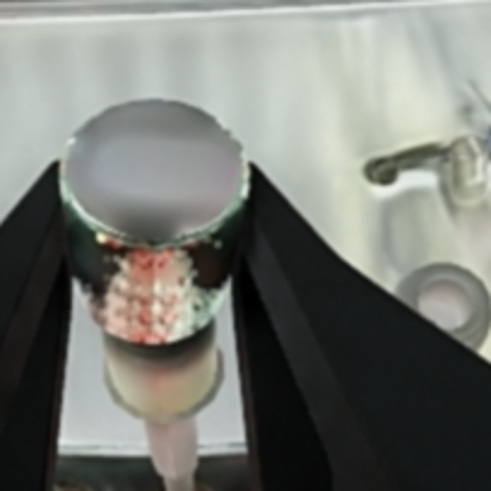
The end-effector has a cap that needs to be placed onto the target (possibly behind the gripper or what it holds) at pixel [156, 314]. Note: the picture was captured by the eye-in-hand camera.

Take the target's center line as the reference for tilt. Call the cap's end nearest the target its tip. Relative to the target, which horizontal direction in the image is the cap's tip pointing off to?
Left
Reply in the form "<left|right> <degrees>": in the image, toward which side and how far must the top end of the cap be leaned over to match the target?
left 4
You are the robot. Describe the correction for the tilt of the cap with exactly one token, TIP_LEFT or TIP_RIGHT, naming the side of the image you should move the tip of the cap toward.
TIP_RIGHT
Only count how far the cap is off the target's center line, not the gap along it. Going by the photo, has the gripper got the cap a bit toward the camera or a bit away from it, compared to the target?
A bit away from the camera, 5 mm.
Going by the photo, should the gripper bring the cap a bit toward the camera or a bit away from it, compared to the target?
A bit toward the camera, 5 mm.
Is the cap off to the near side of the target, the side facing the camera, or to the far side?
far
